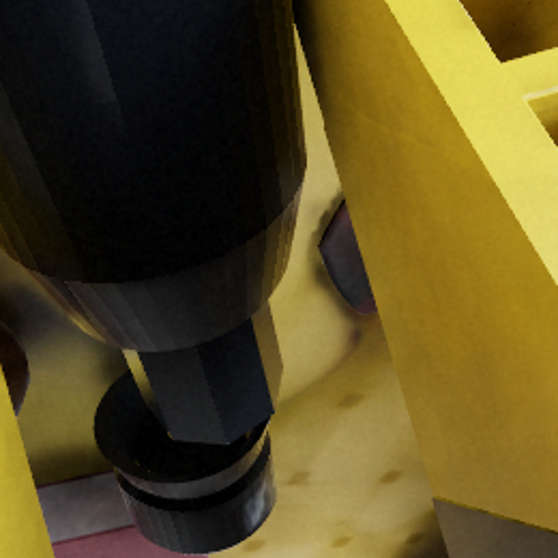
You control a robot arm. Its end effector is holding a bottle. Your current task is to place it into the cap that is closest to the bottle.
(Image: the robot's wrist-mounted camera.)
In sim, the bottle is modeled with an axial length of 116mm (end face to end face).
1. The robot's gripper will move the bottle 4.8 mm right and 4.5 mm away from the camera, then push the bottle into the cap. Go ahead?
No. That move goes the wrong way. Swing the bottle's tail end 4 deg right, pivoting on its leading end. Move the bottle 4.8 mm left and 4.5 mm away from the camera. Then slide it straight in.

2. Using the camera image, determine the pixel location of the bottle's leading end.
[214, 386]

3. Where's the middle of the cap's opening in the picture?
[183, 411]

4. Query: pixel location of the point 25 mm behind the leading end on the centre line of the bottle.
[175, 257]

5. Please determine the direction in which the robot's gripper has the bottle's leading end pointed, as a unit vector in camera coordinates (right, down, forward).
[0.20, 0.67, 0.72]

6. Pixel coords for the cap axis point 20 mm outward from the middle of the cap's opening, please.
[163, 320]

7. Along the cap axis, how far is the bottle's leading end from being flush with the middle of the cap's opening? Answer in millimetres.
10.1 mm

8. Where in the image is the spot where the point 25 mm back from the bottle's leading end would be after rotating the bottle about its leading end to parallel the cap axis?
[190, 252]

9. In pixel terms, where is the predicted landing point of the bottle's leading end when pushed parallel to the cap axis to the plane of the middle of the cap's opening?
[222, 430]
